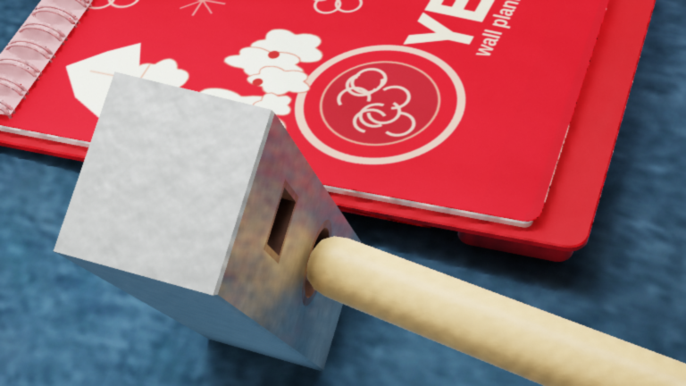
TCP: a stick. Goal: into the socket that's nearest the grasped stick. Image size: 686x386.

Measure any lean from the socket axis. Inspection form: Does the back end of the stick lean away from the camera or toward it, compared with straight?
The back end leans 4° toward the camera.
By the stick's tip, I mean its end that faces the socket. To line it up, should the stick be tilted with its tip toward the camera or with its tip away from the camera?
Tilt it 4° with its tip toward the camera.
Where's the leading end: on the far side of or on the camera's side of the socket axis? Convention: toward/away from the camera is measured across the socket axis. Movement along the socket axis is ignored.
camera's side
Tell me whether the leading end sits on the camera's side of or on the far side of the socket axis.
camera's side
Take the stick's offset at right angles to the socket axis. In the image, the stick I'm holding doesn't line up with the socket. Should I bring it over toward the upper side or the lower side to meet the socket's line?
lower
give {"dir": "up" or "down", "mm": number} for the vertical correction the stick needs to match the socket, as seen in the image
{"dir": "down", "mm": 1}
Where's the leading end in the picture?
[311, 257]
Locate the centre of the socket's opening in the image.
[317, 262]
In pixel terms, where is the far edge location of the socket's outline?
[324, 264]
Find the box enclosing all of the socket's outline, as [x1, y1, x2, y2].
[304, 227, 329, 297]
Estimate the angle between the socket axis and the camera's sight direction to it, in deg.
77
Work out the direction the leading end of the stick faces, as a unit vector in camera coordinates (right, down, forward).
[-0.90, -0.33, 0.29]
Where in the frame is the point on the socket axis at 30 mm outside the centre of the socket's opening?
[451, 298]
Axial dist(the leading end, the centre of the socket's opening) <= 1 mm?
yes
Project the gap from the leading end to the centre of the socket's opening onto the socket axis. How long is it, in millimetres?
0 mm
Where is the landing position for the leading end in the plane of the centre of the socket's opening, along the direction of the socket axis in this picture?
[311, 257]
